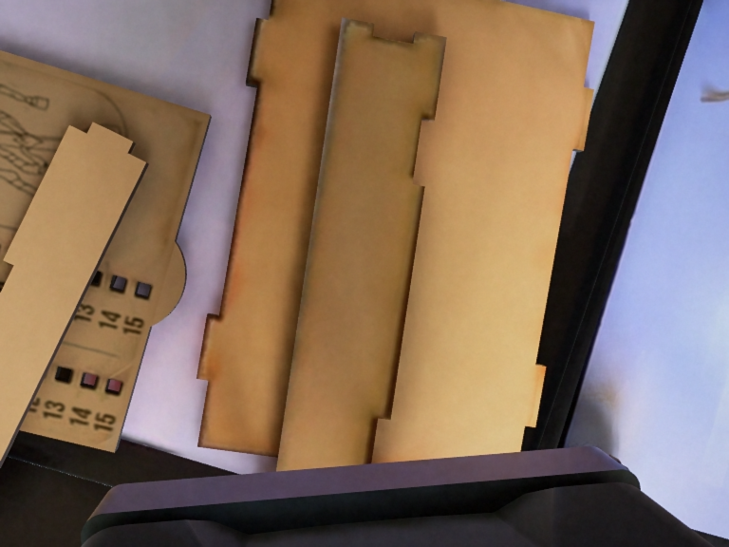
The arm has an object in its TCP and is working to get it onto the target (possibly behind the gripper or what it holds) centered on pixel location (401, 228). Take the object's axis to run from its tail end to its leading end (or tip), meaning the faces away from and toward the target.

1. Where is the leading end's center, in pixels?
[349, 302]
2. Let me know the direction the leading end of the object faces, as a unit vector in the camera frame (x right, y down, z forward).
[-0.09, -0.02, 1.00]
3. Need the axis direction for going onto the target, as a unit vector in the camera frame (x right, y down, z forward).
[-0.11, -0.04, 0.99]
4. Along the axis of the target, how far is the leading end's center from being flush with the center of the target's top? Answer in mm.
Unclear when looking along the axis: roughly 0 to 7 mm. A look from the side would help.
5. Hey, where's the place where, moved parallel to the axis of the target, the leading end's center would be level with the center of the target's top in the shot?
[348, 301]
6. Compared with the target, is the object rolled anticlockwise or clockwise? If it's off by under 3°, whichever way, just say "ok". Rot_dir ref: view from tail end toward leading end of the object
ok
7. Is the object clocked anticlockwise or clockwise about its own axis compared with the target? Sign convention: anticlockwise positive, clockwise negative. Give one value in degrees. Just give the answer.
1
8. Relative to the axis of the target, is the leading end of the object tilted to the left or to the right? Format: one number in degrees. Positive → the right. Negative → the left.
1
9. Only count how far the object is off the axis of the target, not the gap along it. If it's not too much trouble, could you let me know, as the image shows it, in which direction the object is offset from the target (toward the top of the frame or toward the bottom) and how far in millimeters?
Toward the bottom of the frame, 18 mm
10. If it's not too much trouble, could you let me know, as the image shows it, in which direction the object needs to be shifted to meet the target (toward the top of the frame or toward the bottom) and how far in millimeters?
Toward the top of the frame, 18 mm
